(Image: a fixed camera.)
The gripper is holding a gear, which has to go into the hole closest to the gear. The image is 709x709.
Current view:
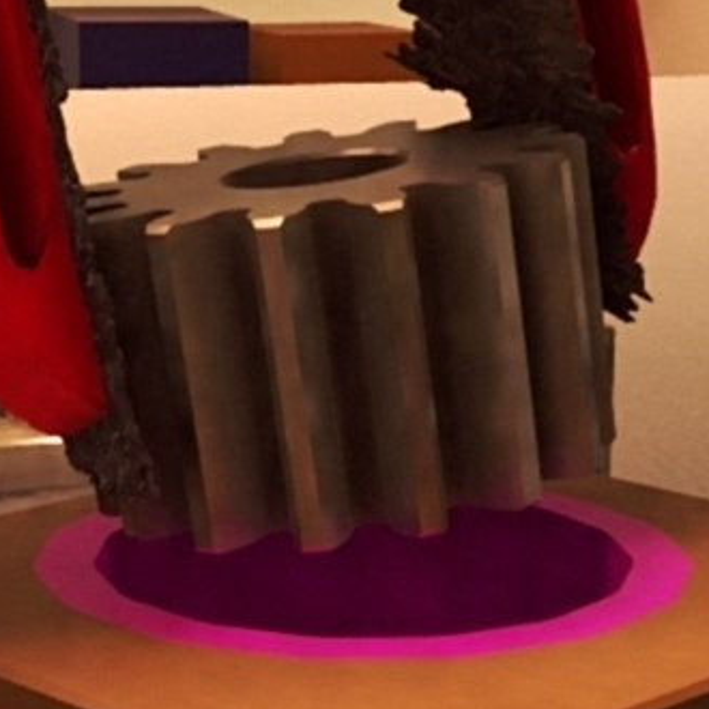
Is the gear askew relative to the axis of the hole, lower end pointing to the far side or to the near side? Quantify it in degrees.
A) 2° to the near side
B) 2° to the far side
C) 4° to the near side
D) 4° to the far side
B
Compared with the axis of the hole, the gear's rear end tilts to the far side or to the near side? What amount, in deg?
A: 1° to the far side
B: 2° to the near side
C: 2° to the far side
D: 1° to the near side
B
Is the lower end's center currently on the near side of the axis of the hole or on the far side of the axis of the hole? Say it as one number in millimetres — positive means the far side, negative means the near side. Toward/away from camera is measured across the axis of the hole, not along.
+0.2
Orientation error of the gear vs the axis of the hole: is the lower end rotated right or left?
right
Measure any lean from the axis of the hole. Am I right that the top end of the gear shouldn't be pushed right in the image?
No
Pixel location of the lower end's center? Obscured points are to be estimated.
[357, 469]
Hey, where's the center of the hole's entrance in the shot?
[364, 555]
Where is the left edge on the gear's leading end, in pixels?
[100, 501]
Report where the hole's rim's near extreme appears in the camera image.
[363, 638]
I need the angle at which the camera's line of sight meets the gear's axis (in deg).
74°
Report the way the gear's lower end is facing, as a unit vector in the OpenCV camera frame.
[0.13, 0.95, 0.28]
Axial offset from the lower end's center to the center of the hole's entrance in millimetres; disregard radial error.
7.3 mm
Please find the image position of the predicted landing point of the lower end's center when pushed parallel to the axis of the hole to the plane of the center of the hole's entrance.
[356, 554]
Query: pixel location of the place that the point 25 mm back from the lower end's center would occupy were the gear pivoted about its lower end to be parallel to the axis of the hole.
[360, 163]
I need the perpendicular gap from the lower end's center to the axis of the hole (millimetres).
0.7 mm
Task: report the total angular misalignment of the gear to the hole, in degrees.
8°
